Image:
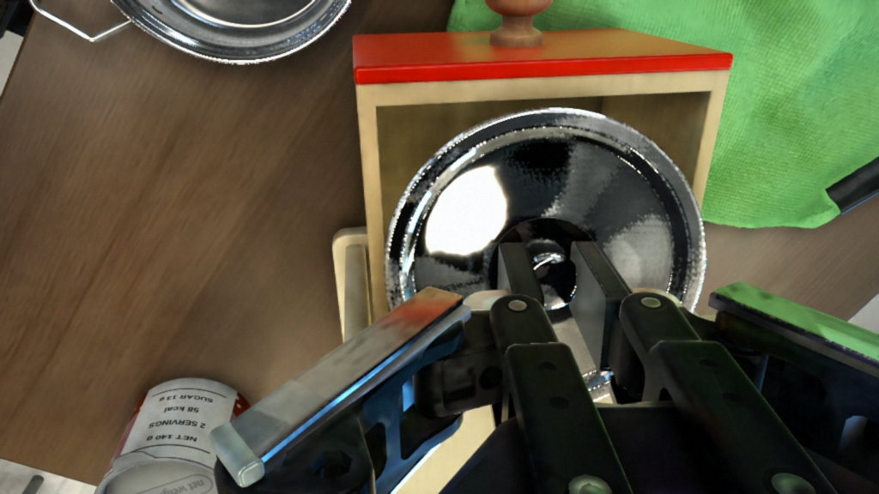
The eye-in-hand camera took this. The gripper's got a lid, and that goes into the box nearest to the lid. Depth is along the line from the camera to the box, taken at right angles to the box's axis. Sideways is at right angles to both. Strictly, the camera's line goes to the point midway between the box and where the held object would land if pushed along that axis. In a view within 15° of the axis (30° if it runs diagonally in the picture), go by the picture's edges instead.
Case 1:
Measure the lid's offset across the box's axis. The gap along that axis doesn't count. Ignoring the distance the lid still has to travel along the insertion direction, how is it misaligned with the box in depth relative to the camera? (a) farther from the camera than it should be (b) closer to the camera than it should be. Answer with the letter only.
b

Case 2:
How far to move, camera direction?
7.3 mm away from the camera.

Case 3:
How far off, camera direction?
7.3 mm too close to the camera.

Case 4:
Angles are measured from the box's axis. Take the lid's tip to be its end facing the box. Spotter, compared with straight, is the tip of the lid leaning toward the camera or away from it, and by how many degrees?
Away from the camera, 12.8°
